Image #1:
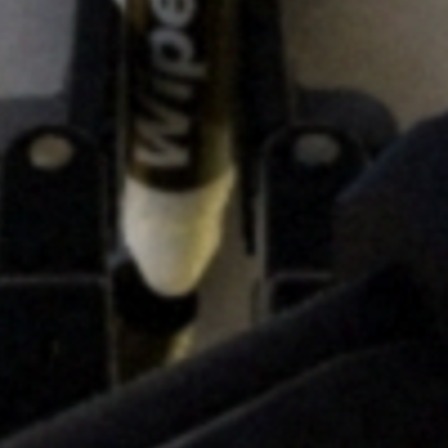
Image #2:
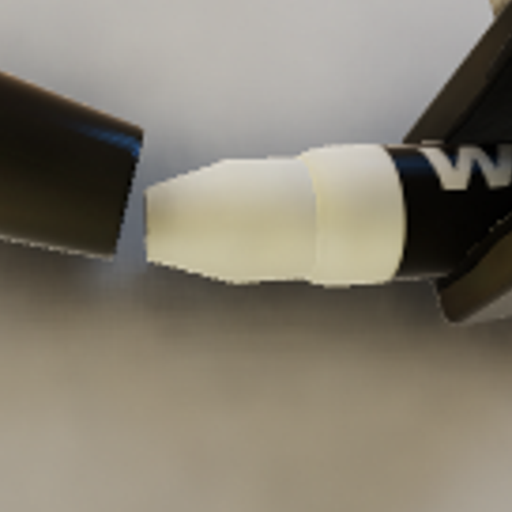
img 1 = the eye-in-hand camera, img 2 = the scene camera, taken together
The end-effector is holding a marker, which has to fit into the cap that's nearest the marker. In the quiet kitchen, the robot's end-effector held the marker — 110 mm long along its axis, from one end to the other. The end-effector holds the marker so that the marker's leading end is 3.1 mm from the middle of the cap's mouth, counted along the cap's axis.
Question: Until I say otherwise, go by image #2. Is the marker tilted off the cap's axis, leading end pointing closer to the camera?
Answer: yes

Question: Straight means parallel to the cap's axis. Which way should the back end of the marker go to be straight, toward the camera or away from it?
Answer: Toward the camera, by 3°.

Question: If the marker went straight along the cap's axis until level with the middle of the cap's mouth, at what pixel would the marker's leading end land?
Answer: (120, 217)

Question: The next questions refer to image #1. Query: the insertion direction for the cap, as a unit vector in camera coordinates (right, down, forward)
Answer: [-0.29, 0.82, 0.49]

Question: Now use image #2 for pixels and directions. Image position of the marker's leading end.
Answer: (146, 224)

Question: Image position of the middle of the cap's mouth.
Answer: (125, 193)

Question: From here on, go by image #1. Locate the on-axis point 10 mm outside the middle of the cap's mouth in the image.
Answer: (172, 251)

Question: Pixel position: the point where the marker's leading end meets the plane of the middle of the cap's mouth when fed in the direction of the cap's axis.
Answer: (165, 288)

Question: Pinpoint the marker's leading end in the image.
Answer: (171, 274)

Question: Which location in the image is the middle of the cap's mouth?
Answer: (153, 296)
